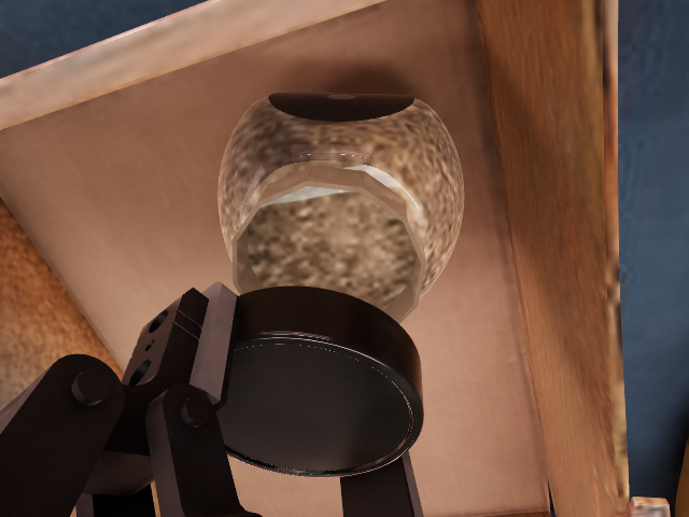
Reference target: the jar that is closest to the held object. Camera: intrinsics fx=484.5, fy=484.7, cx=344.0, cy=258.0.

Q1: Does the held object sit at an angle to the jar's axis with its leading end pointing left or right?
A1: Left

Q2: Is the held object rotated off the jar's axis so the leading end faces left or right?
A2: Left

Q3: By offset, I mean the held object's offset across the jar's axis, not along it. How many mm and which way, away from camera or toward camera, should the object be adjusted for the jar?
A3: 22.4 mm toward the camera.

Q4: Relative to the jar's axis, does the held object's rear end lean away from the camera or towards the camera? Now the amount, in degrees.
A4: Away, 9°

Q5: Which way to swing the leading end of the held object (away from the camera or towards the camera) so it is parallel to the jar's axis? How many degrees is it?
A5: Away, 9°
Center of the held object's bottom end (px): [308, 367]
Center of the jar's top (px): [326, 274]
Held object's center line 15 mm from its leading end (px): [300, 413]
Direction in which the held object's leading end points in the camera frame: [0.08, -0.63, 0.77]
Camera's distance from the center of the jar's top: 14.5 cm
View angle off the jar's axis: 32°
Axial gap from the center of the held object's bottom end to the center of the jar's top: 16.7 mm
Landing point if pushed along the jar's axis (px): [315, 332]
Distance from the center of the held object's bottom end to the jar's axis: 22.4 mm
